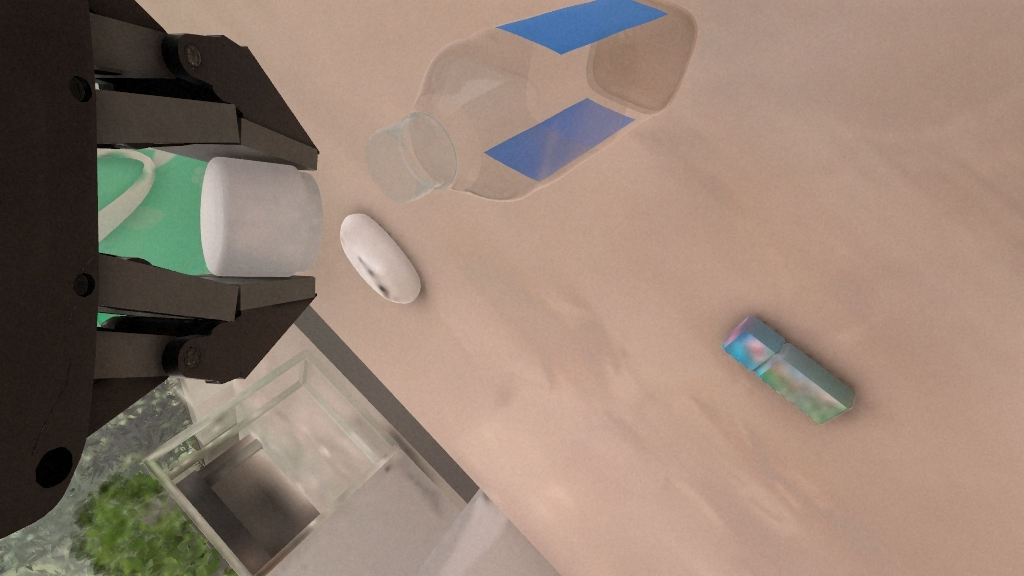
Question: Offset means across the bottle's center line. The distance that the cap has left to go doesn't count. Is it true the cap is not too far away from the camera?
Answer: Yes

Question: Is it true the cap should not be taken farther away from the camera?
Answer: No

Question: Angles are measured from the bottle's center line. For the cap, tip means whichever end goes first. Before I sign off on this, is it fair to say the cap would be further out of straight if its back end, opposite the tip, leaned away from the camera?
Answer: Yes

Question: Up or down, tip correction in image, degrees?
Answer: Up 29.0°

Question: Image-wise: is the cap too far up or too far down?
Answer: Too far down

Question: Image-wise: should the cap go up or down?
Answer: Up

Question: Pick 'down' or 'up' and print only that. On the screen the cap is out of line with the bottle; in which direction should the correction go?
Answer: up
